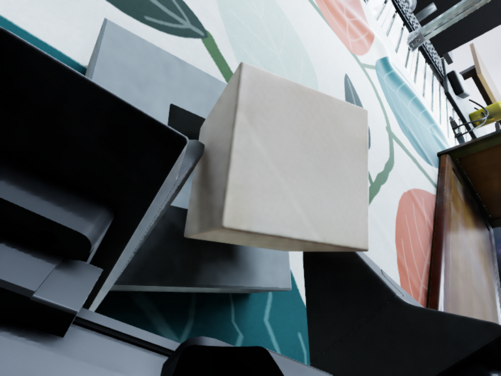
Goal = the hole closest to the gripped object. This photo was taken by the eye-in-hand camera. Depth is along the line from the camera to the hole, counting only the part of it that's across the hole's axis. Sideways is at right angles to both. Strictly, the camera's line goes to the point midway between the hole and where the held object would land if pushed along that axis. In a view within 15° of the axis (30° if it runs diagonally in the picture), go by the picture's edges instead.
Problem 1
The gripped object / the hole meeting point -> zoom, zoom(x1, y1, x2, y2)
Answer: zoom(80, 40, 390, 350)
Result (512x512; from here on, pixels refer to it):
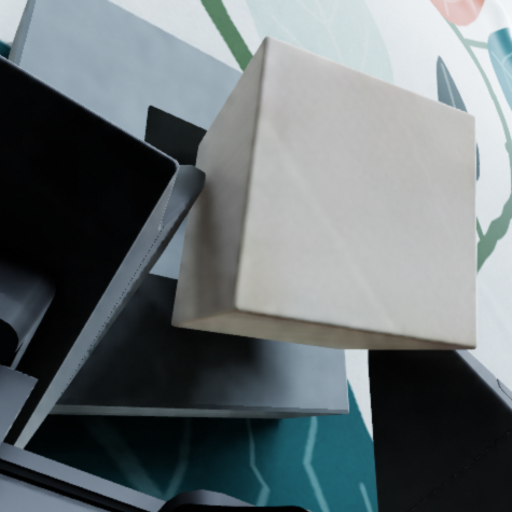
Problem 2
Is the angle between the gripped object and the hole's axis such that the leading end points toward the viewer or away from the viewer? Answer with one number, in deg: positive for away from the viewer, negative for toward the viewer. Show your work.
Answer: If it were straight, the gripped object would be seen about 43° from end-on
It's seen about 24° from end-on
Its back end leans 43 - 24 = 19° toward the viewer, so its leading end points away from the viewer
So: 19
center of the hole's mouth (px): [219, 207]
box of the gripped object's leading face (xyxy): [169, 144, 351, 349]
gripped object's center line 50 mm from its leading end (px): [372, 199]
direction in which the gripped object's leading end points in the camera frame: [-0.39, 0.19, 0.90]
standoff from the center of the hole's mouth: 12.6 mm
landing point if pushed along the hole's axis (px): [245, 262]
